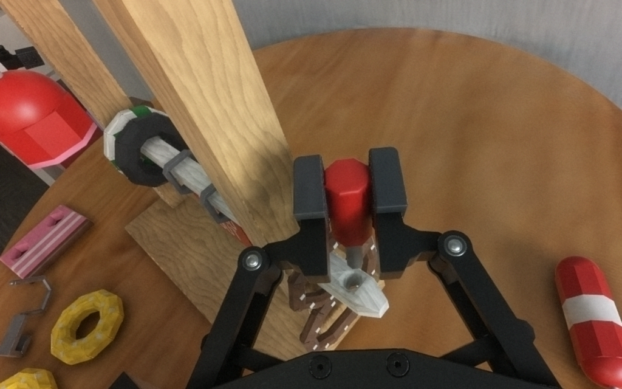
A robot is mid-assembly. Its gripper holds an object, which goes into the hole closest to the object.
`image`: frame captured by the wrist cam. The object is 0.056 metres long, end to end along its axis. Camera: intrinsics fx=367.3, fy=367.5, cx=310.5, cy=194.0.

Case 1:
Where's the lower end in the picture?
(355, 266)

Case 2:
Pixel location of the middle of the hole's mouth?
(350, 280)

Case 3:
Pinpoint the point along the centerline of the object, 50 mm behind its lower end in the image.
(348, 187)

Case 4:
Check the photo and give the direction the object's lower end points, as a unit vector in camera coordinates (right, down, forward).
[0.14, 0.60, 0.79]

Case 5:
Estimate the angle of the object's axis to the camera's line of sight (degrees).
26°

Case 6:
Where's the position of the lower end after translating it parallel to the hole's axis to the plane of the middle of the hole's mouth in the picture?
(359, 278)

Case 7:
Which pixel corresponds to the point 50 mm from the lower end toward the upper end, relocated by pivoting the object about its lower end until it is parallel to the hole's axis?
(328, 179)

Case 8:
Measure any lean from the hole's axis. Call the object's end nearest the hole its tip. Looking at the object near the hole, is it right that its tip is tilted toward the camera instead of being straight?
No

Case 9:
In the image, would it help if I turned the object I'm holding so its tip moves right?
Yes

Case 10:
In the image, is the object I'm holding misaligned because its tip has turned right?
No
